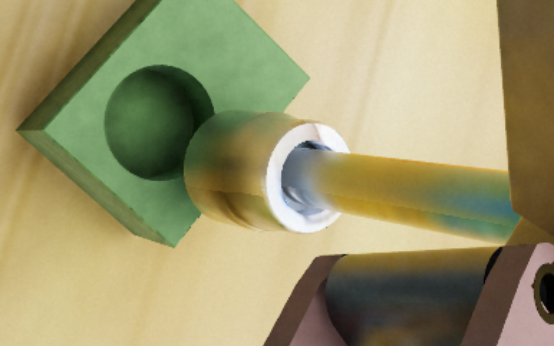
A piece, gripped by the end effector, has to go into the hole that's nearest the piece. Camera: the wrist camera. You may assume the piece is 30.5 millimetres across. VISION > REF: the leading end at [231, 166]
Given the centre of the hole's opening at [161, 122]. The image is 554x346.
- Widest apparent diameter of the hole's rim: 116 px
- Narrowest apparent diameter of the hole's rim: 111 px
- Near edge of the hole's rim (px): [103, 120]
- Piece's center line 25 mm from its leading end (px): [285, 173]
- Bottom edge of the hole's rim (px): [158, 181]
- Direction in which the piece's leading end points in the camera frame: [-0.59, 0.03, 0.81]
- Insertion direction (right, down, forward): [-0.44, 0.08, 0.89]
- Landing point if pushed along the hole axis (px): [215, 164]
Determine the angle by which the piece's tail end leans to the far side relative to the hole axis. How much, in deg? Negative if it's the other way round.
10
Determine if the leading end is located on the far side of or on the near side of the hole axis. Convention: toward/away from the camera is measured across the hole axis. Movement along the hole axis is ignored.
Far side
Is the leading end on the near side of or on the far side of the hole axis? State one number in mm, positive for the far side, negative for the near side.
16
